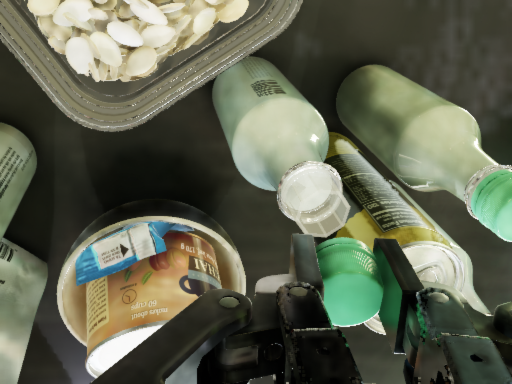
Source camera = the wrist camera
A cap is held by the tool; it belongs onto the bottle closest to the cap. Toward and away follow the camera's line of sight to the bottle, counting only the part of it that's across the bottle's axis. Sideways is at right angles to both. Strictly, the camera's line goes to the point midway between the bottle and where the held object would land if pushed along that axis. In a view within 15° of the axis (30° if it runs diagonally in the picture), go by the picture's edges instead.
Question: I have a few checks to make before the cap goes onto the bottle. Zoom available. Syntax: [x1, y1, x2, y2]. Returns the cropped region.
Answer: [260, 190, 420, 350]
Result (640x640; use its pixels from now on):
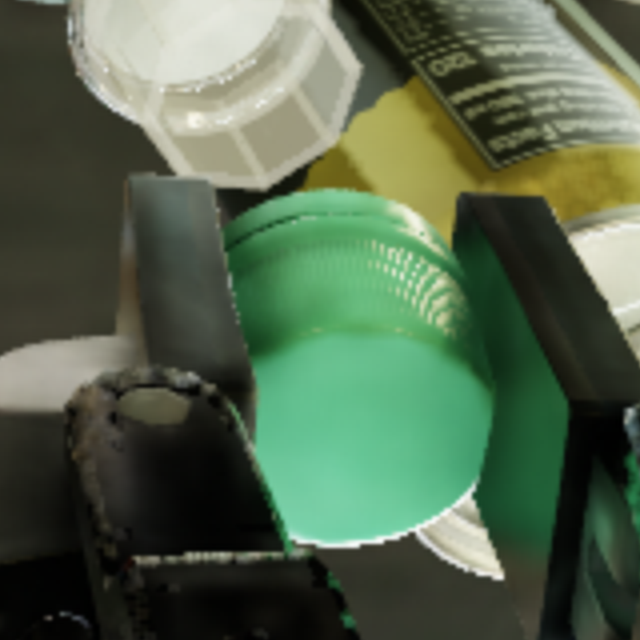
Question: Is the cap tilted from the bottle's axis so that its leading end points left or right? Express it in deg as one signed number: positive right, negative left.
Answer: +12
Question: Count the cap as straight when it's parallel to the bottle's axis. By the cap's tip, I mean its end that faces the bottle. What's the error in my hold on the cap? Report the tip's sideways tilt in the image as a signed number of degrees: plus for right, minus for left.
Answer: 12°
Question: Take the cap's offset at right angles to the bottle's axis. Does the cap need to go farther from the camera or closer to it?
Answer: Closer to the camera, by 14.9 mm.
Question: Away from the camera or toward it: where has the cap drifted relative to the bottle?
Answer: Away from it
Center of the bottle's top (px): x=252, y=96
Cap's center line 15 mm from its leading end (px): x=344, y=415
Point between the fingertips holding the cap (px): x=322, y=283
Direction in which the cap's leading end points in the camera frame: [0.02, -0.50, 0.86]
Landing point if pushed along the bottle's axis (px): x=279, y=228
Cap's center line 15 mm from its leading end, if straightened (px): x=382, y=407
